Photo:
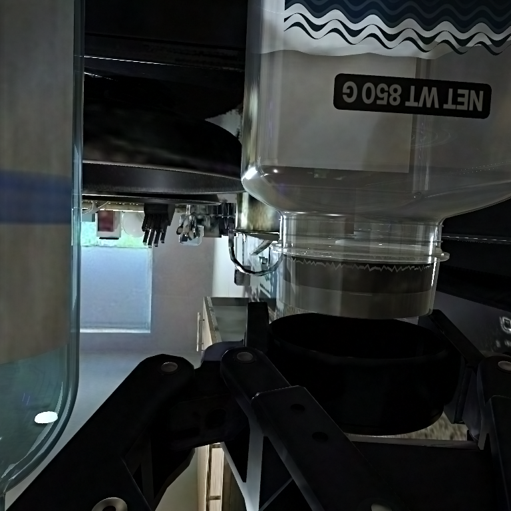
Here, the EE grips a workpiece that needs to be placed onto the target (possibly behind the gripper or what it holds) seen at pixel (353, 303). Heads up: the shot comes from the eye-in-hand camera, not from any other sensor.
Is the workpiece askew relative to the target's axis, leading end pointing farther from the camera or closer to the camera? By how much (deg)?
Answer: Closer, 2°

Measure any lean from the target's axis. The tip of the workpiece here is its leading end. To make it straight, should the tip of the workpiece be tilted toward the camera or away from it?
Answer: The tip should be tilted 2° away from the camera.

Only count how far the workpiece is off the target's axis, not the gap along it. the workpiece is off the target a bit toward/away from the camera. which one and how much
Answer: toward, 7.8 mm

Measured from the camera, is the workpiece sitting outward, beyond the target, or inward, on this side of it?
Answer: Inward

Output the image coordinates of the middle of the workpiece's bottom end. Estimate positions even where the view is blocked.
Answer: (354, 331)

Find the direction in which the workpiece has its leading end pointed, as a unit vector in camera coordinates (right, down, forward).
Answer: [0.04, -0.99, -0.10]

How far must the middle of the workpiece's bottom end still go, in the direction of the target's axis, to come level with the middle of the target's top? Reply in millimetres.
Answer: 7.6 mm

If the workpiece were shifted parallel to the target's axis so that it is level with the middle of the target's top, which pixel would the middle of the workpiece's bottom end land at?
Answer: (355, 307)

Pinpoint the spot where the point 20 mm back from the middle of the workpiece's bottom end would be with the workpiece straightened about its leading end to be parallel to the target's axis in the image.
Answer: (350, 394)
